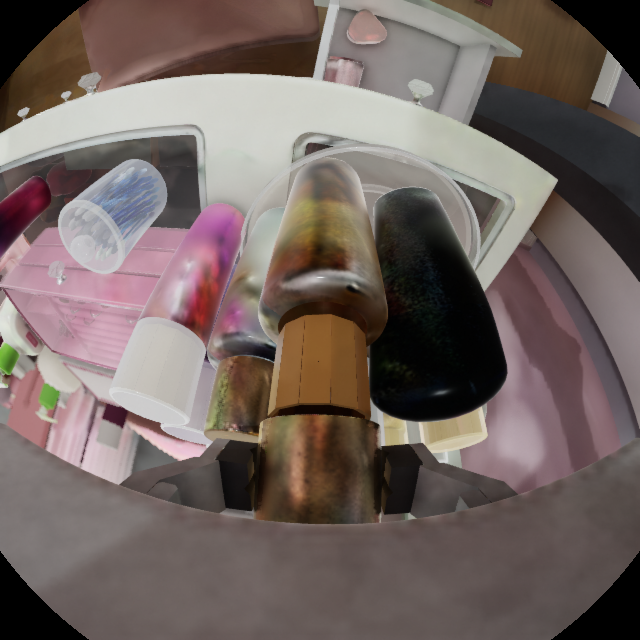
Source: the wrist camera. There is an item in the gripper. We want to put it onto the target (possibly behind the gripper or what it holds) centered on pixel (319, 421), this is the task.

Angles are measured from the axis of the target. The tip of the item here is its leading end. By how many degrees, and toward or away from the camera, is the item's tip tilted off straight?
4.6 degrees, toward the camera.
